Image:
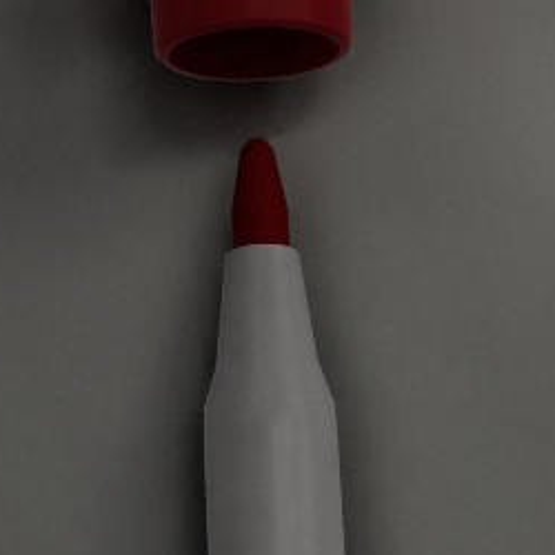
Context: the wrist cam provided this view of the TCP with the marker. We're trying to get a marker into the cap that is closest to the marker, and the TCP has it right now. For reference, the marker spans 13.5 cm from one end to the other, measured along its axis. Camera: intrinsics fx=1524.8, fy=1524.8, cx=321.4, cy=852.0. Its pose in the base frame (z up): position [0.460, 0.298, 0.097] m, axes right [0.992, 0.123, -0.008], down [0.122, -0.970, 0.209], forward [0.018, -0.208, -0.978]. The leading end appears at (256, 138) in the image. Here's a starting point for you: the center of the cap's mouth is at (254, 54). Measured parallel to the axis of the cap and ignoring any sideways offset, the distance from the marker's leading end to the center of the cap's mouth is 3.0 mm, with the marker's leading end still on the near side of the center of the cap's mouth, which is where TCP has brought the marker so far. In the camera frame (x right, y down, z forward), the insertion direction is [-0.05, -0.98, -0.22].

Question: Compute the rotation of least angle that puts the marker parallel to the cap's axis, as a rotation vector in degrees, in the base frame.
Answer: [7, 1, 0]
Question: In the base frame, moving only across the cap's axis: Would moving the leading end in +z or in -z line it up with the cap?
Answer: +z
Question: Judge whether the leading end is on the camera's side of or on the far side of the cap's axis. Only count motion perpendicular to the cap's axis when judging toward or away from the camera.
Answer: far side
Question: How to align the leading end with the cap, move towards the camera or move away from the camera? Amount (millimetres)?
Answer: towards, 5.6 mm
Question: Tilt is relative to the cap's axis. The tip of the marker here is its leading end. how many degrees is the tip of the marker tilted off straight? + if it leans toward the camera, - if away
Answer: -7°
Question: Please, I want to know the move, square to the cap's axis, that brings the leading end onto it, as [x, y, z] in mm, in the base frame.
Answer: [0.4, 0.0, 5.6]
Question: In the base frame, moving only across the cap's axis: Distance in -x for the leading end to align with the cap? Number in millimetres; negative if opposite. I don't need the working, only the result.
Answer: -0.4
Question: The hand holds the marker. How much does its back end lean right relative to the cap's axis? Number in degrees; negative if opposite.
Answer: 0
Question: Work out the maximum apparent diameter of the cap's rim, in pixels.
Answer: 169 px
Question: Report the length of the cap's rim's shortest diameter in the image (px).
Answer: 51 px
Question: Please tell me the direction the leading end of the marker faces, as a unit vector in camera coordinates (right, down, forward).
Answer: [-0.05, -0.99, -0.10]
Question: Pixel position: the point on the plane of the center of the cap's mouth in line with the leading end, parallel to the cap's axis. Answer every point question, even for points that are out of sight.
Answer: (253, 82)
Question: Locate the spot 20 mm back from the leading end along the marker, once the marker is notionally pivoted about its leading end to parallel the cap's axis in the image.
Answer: (276, 486)
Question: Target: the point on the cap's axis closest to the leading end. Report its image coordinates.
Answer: (257, 113)
